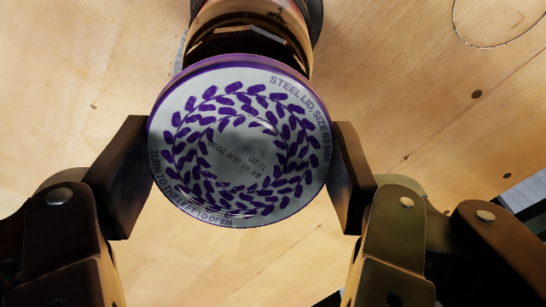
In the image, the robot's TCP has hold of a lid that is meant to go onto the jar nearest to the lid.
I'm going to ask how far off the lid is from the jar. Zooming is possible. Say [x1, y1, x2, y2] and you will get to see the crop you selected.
[90, 20, 360, 290]
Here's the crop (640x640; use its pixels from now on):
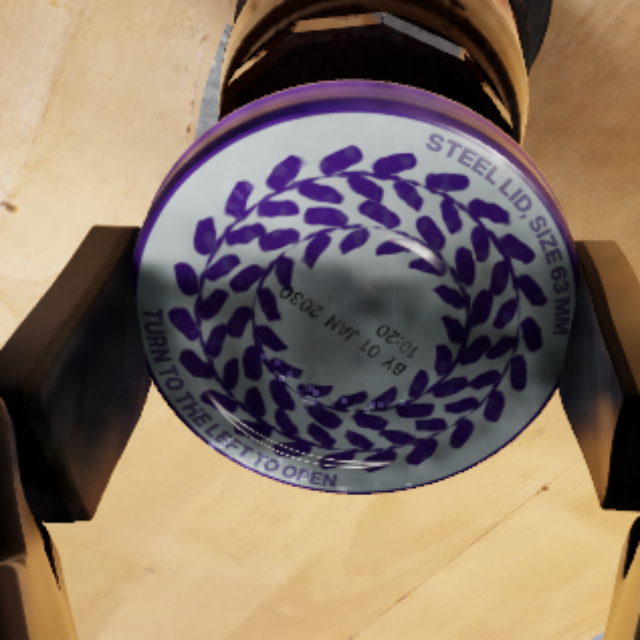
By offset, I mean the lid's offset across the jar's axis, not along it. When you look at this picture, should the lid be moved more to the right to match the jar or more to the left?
left
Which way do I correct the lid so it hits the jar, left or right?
left
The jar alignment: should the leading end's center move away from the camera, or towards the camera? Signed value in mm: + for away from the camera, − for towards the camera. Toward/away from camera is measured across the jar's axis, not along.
-1
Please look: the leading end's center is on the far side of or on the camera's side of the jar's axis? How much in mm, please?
1 mm to the far side
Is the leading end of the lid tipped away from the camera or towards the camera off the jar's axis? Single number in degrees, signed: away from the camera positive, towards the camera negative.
9.2
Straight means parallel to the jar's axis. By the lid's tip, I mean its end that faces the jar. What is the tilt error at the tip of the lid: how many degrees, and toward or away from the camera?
9.2° away from the camera
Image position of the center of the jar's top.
(364, 181)
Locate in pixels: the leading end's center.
(362, 300)
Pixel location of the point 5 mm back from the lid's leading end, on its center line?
(362, 316)
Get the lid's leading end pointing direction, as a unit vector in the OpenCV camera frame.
[-0.07, -0.50, 0.86]
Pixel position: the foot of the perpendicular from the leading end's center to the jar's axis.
(346, 295)
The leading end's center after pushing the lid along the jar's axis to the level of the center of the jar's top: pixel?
(377, 186)
